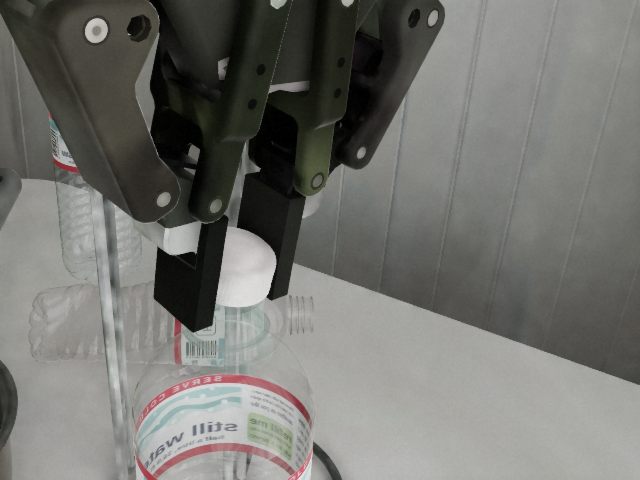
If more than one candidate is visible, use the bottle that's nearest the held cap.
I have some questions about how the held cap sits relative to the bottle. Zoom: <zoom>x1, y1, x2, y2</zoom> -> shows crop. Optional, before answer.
<zoom>140, 230, 290, 380</zoom>
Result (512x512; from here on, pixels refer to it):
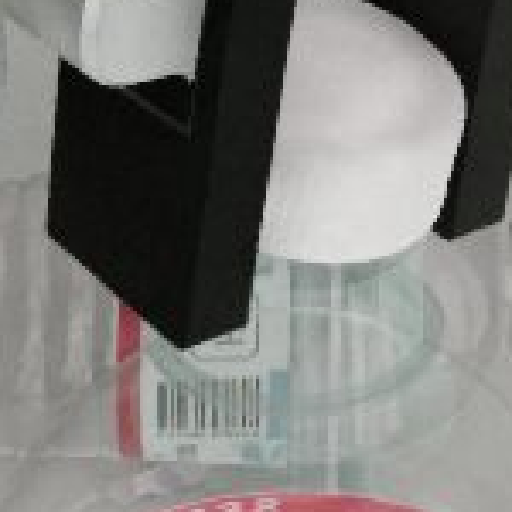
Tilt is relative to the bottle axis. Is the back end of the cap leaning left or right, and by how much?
Right, 11°
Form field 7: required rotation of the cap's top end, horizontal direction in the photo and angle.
Left, 11°
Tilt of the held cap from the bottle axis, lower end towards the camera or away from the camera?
Away
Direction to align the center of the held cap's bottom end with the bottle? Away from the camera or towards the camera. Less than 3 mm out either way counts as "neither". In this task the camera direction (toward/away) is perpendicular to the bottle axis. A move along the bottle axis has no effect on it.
Towards
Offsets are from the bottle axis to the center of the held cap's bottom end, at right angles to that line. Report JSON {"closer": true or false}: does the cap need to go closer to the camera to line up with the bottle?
{"closer": true}
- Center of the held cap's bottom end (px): x=300, y=164
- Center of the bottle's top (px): x=295, y=318
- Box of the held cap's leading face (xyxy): [152, 72, 442, 263]
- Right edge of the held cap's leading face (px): x=443, y=189
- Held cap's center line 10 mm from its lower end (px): x=323, y=80
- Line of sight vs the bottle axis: 56°
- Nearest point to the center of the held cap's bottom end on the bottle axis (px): x=298, y=187
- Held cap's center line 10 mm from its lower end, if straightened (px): x=302, y=70
